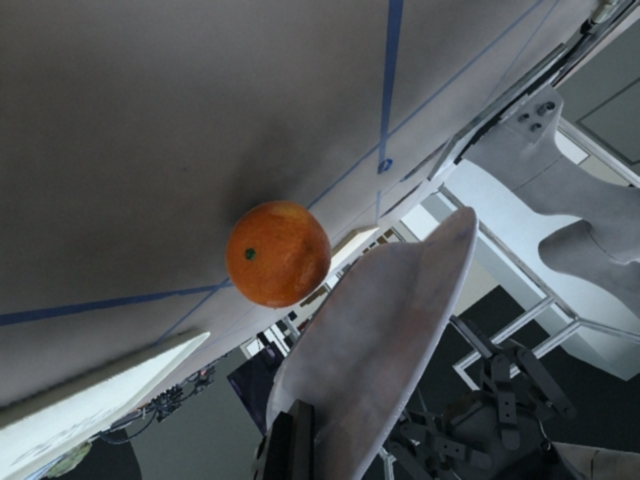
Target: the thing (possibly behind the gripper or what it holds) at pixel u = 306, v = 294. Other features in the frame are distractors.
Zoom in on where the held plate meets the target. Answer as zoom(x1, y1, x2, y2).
zoom(190, 200, 410, 420)
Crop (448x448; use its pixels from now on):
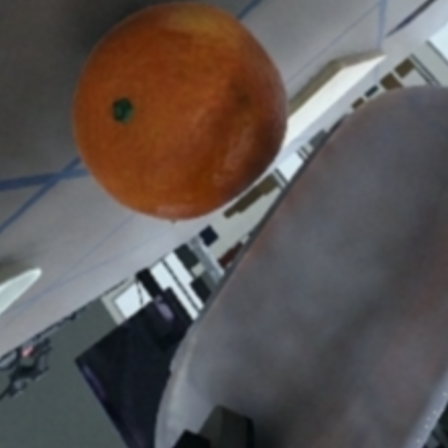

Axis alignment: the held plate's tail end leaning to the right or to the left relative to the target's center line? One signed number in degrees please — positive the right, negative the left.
15

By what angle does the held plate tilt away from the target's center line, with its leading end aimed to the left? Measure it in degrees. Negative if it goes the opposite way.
15

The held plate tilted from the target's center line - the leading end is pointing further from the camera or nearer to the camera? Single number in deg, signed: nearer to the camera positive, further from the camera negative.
-6

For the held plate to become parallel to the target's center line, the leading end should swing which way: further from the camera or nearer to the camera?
Nearer

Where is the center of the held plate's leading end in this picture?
(267,233)

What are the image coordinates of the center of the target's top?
(237,193)

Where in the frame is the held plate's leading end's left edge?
(175,367)

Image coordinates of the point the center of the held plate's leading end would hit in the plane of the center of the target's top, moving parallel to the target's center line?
(236,193)
